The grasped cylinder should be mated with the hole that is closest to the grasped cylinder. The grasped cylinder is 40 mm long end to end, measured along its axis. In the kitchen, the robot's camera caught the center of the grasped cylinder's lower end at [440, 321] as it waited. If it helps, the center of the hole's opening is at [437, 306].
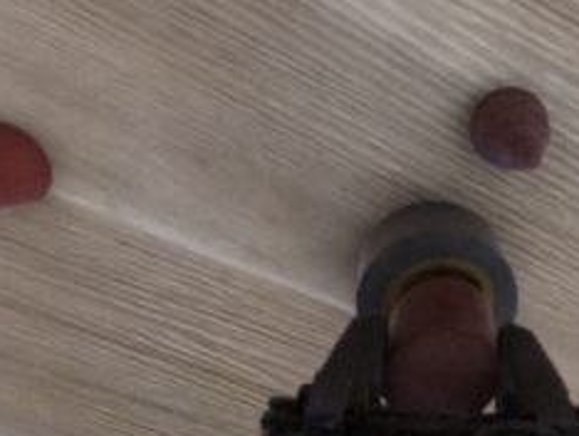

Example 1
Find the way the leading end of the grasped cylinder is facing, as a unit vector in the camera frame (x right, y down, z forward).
[0.05, -0.31, 0.95]
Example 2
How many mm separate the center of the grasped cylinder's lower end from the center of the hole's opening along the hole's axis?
18.2 mm
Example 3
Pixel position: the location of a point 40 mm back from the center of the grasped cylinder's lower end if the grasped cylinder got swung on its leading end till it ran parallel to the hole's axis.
[450, 392]
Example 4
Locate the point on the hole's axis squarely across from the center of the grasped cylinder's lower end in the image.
[440, 331]
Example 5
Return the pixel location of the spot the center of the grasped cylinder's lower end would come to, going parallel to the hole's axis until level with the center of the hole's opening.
[437, 296]
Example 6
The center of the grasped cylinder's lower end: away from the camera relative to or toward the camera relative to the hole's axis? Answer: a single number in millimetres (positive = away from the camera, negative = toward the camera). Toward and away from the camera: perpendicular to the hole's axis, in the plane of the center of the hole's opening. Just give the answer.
-4.5
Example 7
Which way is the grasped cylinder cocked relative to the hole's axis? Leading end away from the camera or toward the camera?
Away
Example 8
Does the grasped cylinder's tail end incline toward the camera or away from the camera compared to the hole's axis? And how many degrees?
Toward, 7.6°
